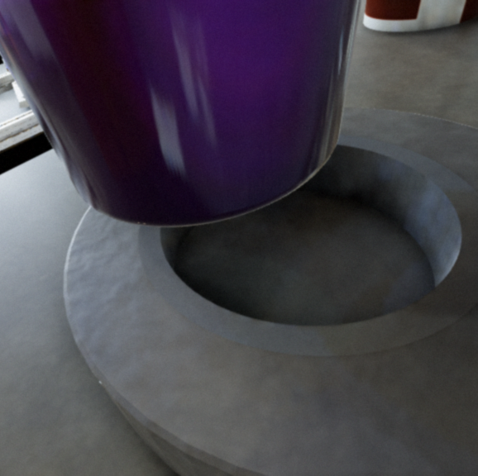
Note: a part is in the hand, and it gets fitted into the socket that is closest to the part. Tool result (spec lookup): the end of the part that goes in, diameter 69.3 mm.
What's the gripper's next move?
Move the part 23.2 mm to the right and 5.9 mm nearer to the camera. Then slide it straight in.
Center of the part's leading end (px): (197, 147)
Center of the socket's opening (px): (290, 210)
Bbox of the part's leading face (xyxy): [81, 93, 334, 231]
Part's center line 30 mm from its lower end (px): (173, 22)
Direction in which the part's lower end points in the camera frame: [0.24, 0.71, 0.66]
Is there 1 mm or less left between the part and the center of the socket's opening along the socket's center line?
No
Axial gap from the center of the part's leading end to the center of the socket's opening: 19.7 mm
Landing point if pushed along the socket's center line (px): (207, 205)
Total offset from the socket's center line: 24.0 mm
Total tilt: 1 degree
